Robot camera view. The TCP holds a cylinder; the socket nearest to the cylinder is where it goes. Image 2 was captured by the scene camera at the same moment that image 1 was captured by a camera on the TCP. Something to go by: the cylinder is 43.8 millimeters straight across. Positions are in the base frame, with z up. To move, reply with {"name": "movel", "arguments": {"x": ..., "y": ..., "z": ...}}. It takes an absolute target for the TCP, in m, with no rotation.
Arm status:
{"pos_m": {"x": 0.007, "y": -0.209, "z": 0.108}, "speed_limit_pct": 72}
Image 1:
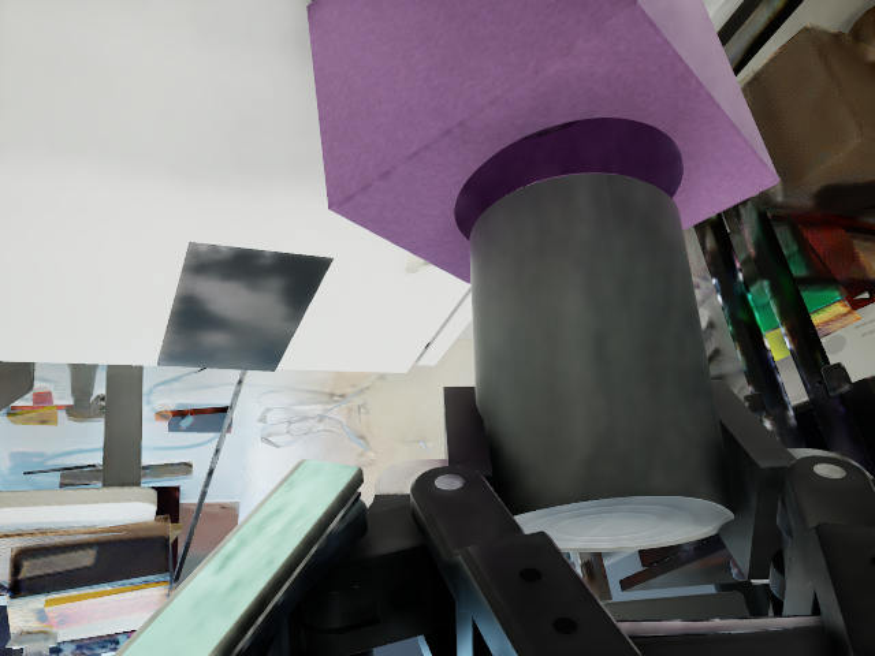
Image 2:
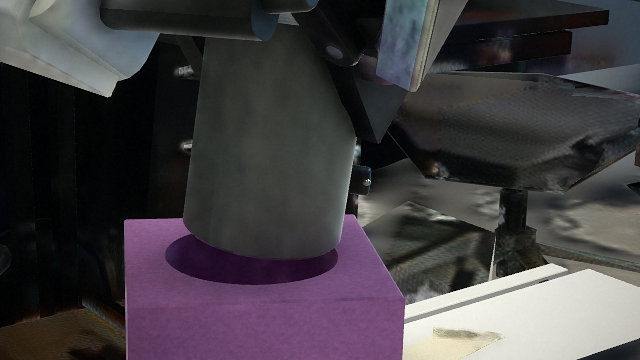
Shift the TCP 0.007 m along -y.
{"name": "movel", "arguments": {"x": 0.007, "y": -0.216, "z": 0.108}}
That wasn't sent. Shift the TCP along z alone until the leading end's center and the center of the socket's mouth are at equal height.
{"name": "movel", "arguments": {"x": 0.007, "y": -0.209, "z": 0.103}}
